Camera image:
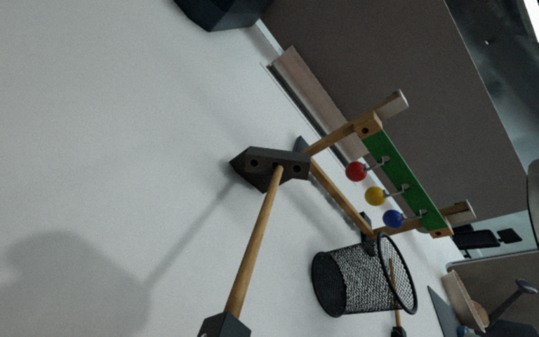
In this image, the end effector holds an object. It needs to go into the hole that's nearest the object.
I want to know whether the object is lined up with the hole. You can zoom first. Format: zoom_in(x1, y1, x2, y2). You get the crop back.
zoom_in(240, 110, 340, 210)
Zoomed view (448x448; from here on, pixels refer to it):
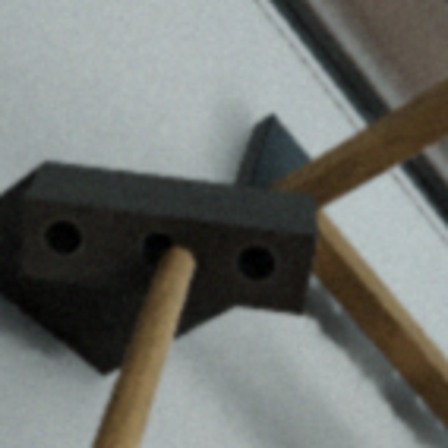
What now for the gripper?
Tilt the object's tail end 2° right and 3° toward the camera, pivoting on its leading end. Move the object 5.0 mm left. Then guide it straight in.
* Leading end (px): (178, 260)
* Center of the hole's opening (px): (158, 250)
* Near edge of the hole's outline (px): (162, 233)
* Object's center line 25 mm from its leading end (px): (160, 313)
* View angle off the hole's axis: 25°
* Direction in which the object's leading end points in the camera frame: [0.19, -0.46, 0.87]
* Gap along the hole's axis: 3.6 mm
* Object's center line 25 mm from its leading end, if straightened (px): (166, 309)
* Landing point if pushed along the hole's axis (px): (179, 253)
